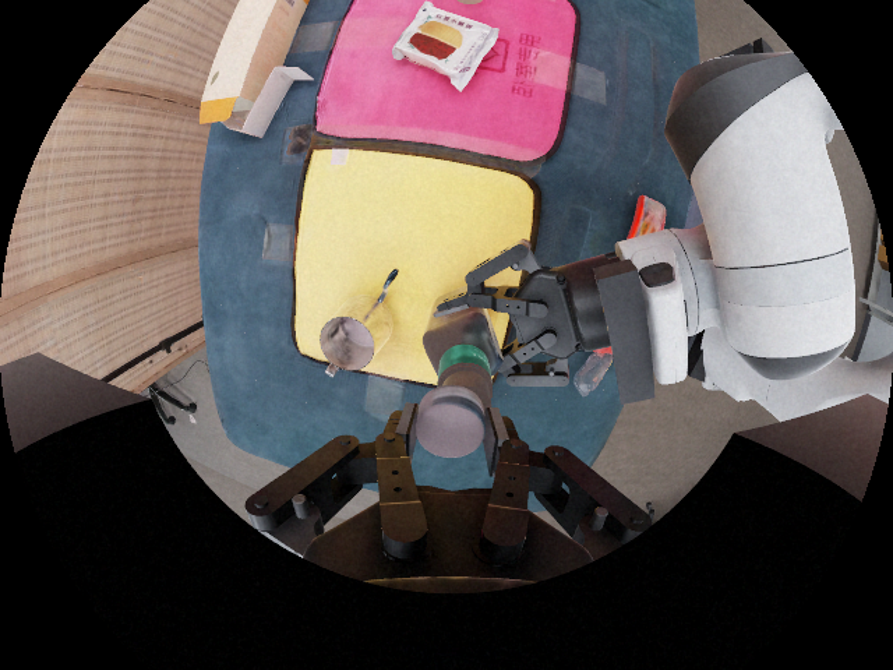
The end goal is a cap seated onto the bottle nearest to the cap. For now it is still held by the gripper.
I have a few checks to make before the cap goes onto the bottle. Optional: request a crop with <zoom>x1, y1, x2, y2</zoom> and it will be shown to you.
<zoom>350, 330, 500, 480</zoom>
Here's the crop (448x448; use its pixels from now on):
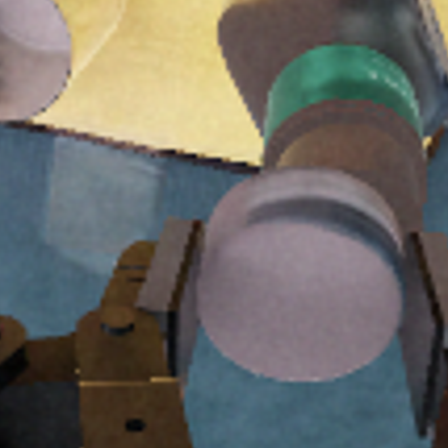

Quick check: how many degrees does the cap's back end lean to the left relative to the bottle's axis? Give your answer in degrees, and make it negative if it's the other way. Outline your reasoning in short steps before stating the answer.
Leading end at [302, 248]
20 mm back along its center line: [301, 309]
If it were straight, that would be at [299, 310]
The difference has a component of 2.1 px to the right
At about 5.52 px/mm, that's 2.1 / 5.52 = 0.4 mm
Its back end leans asin(0.4 / 20) = 1° that way, so its leading end points to the left
=> -1

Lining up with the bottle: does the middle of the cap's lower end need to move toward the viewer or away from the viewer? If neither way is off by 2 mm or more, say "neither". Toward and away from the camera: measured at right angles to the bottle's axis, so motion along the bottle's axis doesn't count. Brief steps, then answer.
Leading end at [302, 248], bottle at [347, 234]
Gap along the axis ≈ 3.3 mm
Pushed straight on, it lands at [303, 238]
Its miss has a component of 4.7 px away from the viewer
Scale that way ≈ 3.98 px/mm
Offset = 4.7 / 3.98 = 1.2 mm
=> neither
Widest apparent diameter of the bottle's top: 156 px
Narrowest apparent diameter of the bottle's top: 125 px
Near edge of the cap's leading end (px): [303, 163]
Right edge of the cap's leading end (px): [401, 248]
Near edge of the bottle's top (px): [349, 168]
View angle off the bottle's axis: 35°
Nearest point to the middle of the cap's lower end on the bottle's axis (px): [347, 244]
